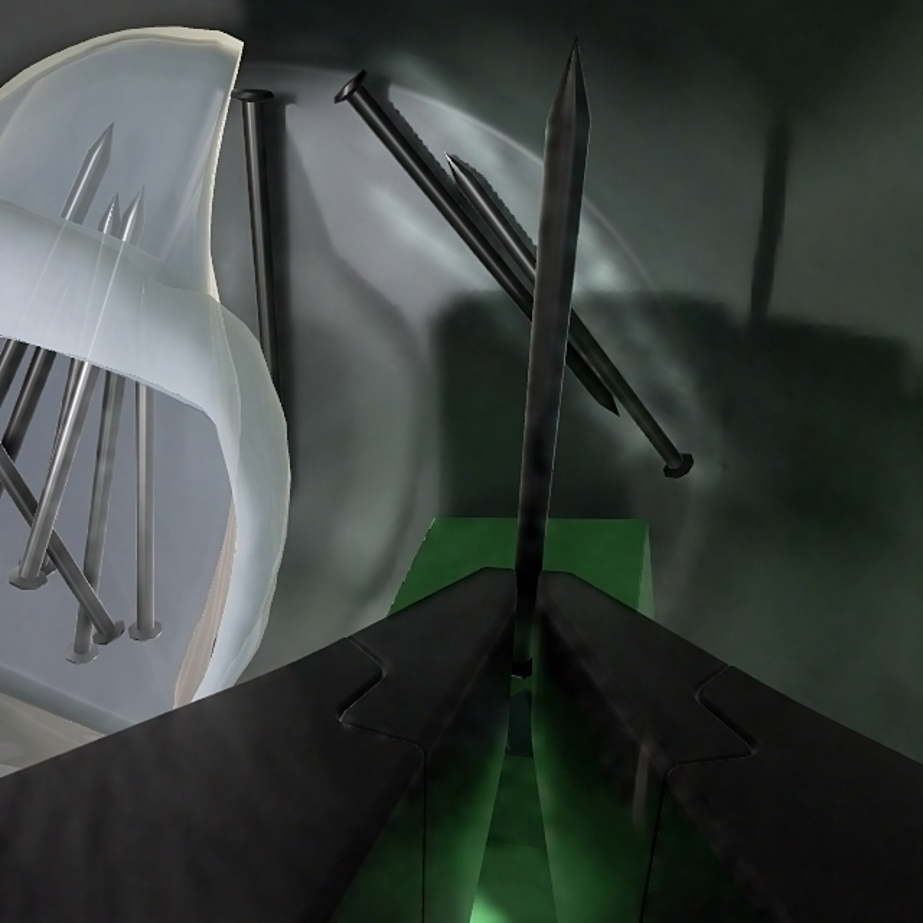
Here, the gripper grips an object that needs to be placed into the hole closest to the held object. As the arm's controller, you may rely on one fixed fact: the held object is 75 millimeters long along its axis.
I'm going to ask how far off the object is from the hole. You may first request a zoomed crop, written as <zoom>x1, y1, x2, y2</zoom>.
<zoom>360, 420, 710, 770</zoom>
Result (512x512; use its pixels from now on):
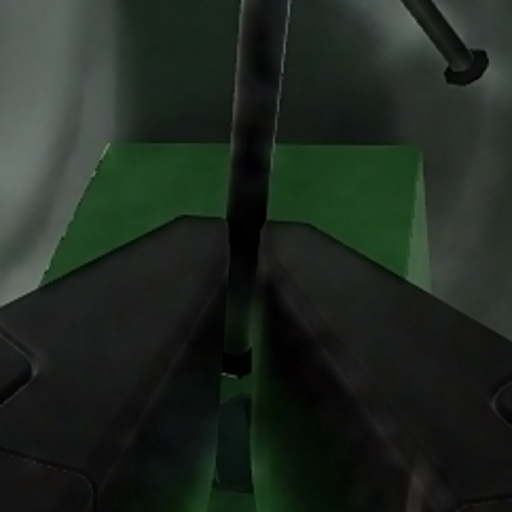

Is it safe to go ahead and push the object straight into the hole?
Not yet. Tilt the object's rear end 9 degrees left and 13 degrees farther from the camera, pivoting on its leading end. Then push it straight in.
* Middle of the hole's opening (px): (253, 441)
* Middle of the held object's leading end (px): (234, 349)
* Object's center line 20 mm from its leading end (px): (247, 208)
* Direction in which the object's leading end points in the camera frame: [0.00, 0.73, 0.68]
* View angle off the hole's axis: 41 degrees

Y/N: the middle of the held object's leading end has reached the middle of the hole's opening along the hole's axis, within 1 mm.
No
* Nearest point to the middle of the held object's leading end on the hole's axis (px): (236, 350)
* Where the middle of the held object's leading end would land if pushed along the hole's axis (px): (251, 441)
